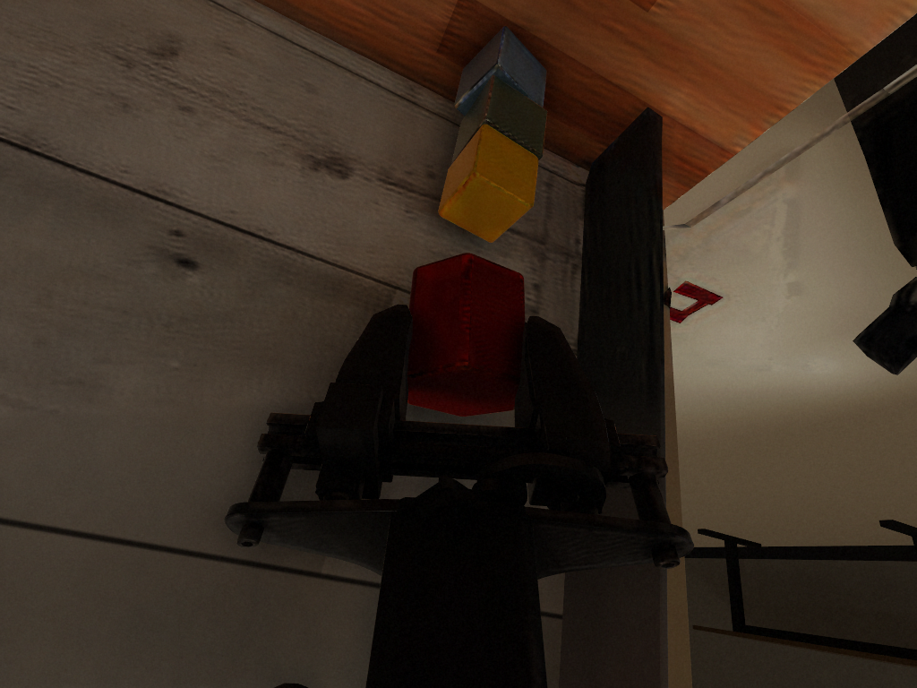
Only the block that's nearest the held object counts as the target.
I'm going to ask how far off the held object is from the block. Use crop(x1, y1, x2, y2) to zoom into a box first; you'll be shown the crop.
crop(320, 80, 670, 430)
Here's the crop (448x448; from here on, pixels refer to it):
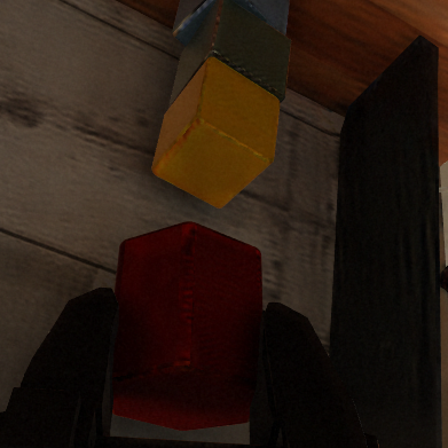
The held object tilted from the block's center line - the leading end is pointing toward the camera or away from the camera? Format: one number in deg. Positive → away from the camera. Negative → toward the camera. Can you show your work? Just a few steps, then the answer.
If it were straight, the held object would be seen about 56° from end-on
It's seen about 55° from end-on
Its tail end leans 56 - 55 = 1° toward the camera, so its leading end points away from the camera
Answer: 1
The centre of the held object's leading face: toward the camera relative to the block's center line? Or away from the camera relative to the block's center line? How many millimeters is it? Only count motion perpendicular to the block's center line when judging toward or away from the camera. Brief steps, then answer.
Leading end at (188, 267), block at (209, 169)
Gap along the axis ≈ 41.7 mm
Pushed straight on, it lands at (208, 157)
Its miss has a component of 11.5 px toward the camera
Scale that way ≈ 2.29 px/mm
Offset = 11.5 / 2.29 = 5.0 mm
Answer: 5.0 mm toward
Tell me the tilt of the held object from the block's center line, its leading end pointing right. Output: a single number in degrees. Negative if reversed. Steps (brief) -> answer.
Leading end at (188, 267)
30 mm back along its center line: (184, 364)
If it were straight, that would be at (171, 363)
The difference has a component of 13.2 px right
At about 3.91 px/mm, that's 13.2 / 3.91 = 3.4 mm
Its tail end leans asin(3.4 / 30) = 7° that way, so its leading end points left
Answer: -7
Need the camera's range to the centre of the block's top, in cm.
19.9 cm
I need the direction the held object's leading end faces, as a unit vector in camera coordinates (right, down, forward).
[0.04, -0.88, 0.47]
